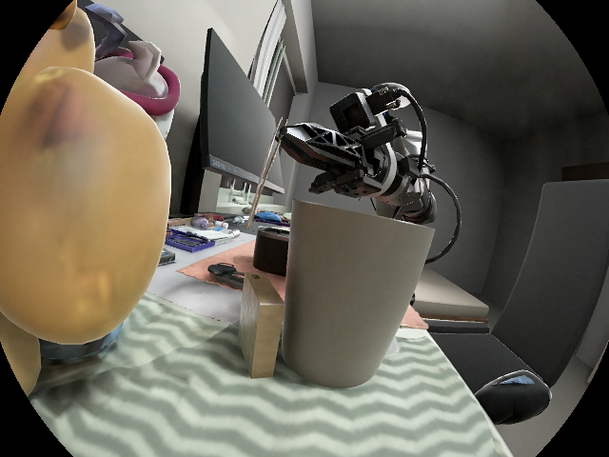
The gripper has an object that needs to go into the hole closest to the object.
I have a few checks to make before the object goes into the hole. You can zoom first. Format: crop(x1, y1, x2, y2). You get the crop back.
crop(150, 170, 300, 320)
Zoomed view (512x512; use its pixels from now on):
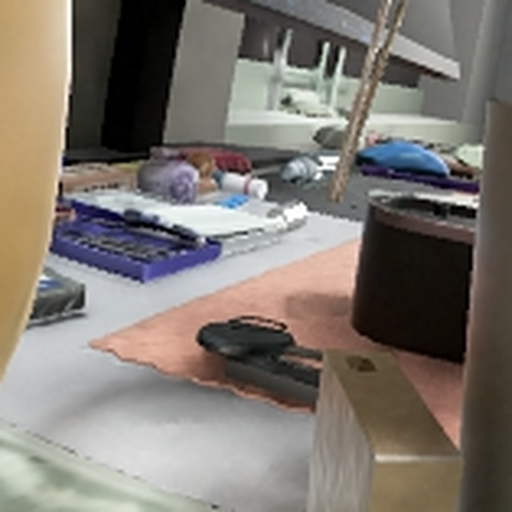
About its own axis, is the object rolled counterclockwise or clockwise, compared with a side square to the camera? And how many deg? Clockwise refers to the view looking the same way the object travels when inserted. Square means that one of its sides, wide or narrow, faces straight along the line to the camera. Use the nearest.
Unclear from this view: somewhere between 18° clockwise and 28° counterclockwise. A closer look or another angle would help.
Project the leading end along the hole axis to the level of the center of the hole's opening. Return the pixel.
[312, 347]
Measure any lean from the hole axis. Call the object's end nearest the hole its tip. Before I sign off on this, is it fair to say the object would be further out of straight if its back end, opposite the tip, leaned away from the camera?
Yes
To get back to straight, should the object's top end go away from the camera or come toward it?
Toward
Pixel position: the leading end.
[332, 202]
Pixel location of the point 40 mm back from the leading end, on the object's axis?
[391, 11]
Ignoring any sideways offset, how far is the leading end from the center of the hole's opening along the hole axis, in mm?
29 mm
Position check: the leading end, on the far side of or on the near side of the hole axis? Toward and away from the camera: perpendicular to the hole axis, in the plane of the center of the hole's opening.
far side
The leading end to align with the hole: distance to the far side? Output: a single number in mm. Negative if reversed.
-5
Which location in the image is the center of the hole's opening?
[360, 363]
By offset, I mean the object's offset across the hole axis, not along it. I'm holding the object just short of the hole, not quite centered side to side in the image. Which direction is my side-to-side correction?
Rightward.
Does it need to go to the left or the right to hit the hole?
right
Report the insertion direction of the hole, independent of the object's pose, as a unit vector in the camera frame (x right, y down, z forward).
[-0.19, 0.98, 0.11]
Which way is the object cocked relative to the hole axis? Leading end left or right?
left
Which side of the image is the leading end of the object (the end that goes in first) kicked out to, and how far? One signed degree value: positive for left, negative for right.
6°
